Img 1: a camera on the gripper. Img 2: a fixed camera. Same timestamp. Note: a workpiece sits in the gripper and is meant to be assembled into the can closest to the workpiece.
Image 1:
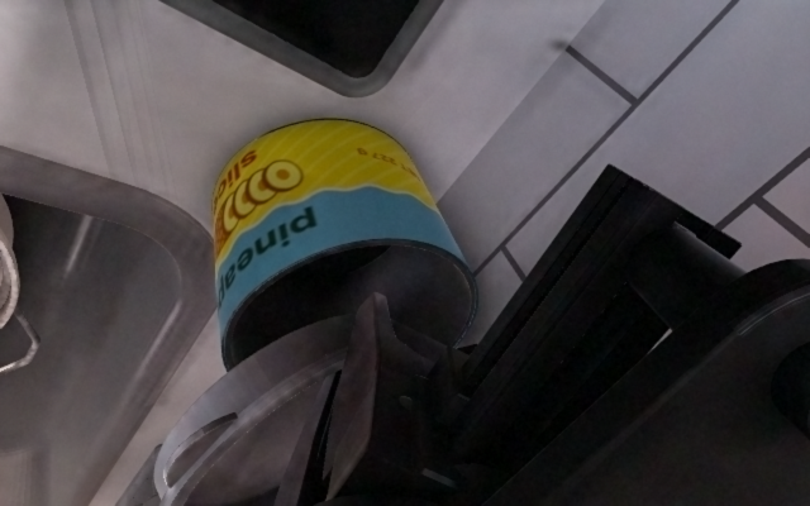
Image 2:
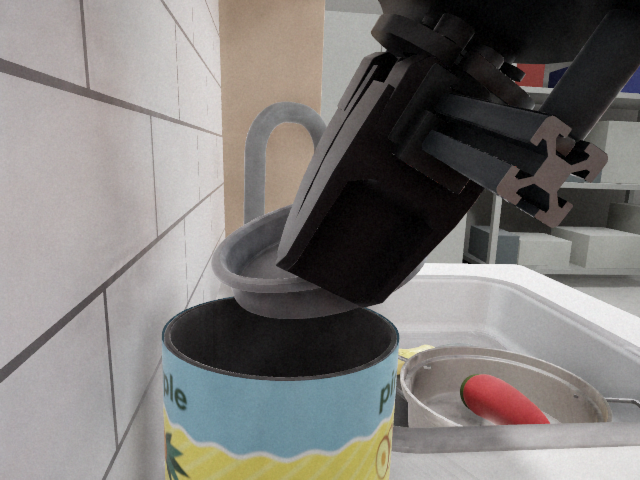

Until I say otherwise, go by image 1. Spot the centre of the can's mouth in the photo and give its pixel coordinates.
(358, 335)

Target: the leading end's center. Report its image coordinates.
(294, 412)

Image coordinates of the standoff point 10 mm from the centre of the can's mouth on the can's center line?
(368, 369)

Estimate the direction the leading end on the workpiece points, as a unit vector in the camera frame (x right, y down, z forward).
[-0.60, -0.61, 0.52]

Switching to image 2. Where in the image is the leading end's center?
(329, 264)

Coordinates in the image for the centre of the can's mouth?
(283, 326)

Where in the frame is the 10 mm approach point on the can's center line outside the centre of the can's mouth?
(284, 292)

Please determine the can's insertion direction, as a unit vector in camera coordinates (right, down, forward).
[-0.04, 0.98, 0.18]

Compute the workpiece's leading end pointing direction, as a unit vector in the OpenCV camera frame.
[0.23, 0.90, 0.37]

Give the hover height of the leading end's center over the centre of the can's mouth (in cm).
1.53

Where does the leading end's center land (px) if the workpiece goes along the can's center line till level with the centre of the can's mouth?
(327, 312)

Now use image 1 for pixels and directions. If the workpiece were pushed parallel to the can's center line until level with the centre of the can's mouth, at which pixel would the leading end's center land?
(284, 356)

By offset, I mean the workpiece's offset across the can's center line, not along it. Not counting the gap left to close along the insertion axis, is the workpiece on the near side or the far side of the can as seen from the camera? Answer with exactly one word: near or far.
far

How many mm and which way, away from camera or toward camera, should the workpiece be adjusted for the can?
0.6 mm toward the camera.

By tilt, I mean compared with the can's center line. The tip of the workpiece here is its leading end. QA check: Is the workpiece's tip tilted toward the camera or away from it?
The tip is tilted 3° toward the camera.

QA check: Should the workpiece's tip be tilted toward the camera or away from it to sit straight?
The tip should be tilted 3° away from the camera.

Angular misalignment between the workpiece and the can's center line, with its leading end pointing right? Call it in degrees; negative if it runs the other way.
-19

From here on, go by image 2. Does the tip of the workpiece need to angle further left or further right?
Further left

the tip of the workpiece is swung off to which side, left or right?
right
